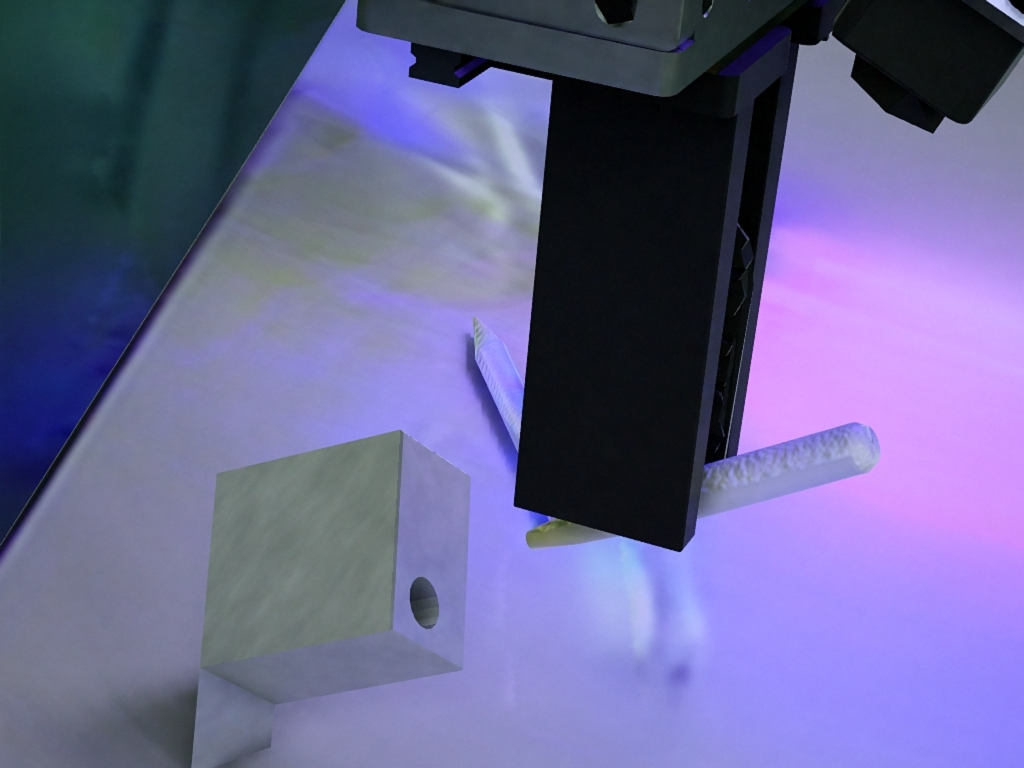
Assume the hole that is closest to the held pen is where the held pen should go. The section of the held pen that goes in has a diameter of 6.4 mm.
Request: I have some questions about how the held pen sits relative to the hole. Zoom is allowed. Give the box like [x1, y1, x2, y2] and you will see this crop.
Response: [270, 340, 630, 700]
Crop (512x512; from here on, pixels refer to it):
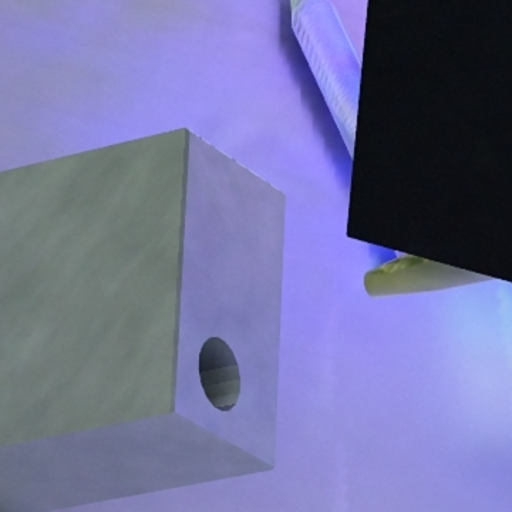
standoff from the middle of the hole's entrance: 24.0 mm
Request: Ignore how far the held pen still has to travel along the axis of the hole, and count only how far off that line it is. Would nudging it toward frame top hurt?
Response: Yes
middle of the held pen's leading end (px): (367, 285)
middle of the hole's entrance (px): (219, 374)
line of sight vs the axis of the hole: 58 degrees
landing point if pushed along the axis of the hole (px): (196, 321)
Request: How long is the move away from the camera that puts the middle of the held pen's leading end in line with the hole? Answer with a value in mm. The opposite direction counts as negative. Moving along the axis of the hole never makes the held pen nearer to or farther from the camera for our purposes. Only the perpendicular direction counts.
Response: 2.7
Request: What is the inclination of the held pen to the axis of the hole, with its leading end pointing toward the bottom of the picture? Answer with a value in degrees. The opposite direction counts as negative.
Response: 3
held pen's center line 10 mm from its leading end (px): (440, 265)
